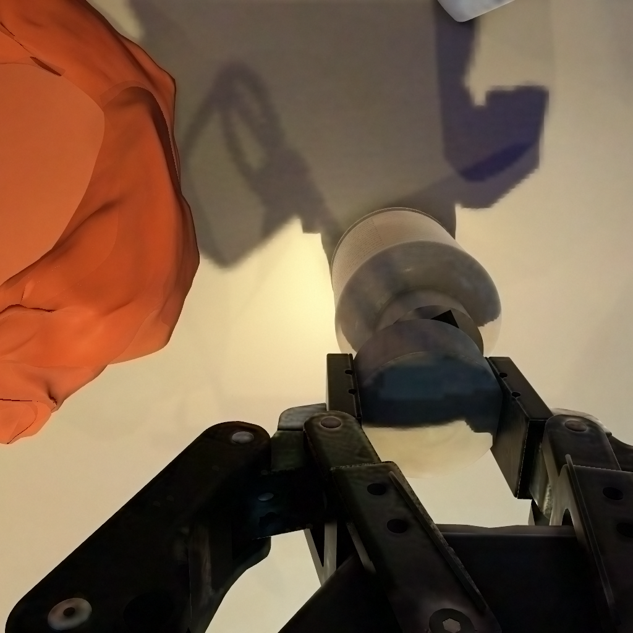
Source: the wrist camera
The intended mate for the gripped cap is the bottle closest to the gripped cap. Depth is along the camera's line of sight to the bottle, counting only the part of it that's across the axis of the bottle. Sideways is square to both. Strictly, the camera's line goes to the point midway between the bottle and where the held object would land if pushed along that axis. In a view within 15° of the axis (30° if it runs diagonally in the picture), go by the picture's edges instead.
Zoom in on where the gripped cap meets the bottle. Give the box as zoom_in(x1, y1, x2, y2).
zoom_in(270, 260, 510, 500)
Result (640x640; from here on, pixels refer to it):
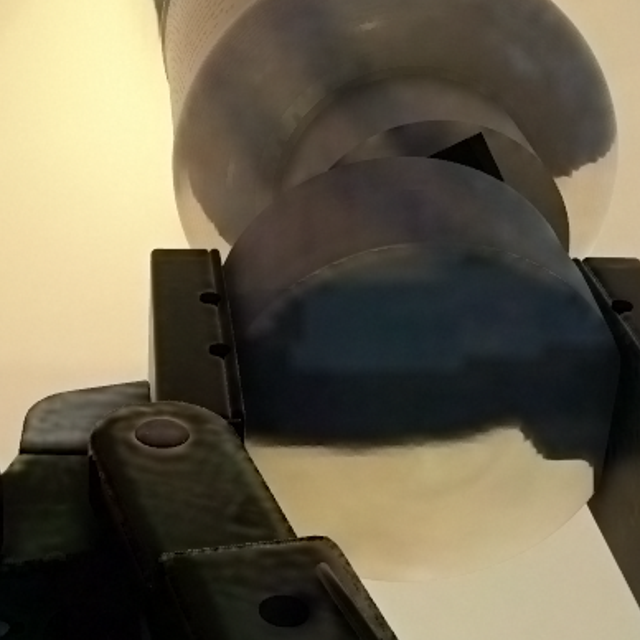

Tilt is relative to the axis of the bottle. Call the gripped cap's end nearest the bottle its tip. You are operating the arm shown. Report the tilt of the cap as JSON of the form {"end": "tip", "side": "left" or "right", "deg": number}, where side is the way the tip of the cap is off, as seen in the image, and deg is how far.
{"end": "tip", "side": "right", "deg": 3}

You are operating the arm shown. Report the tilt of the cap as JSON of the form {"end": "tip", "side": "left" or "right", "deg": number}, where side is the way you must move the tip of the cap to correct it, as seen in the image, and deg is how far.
{"end": "tip", "side": "left", "deg": 3}

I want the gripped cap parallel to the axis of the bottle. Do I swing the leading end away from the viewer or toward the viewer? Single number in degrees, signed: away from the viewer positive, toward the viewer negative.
+5

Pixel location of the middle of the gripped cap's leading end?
(391, 318)

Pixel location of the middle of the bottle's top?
(431, 249)

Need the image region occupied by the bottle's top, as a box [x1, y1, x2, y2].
[293, 119, 571, 372]

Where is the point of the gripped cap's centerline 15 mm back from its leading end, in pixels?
(413, 400)

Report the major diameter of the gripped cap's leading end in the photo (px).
364 px

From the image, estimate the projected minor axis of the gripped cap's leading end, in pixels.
304 px

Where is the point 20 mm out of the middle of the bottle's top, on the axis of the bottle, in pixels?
(467, 329)

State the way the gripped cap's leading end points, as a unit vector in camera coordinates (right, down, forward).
[0.01, -0.44, 0.90]

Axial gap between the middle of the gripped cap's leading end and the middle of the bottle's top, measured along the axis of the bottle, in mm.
12.9 mm

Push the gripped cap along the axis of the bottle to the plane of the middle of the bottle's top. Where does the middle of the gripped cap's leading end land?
(373, 267)
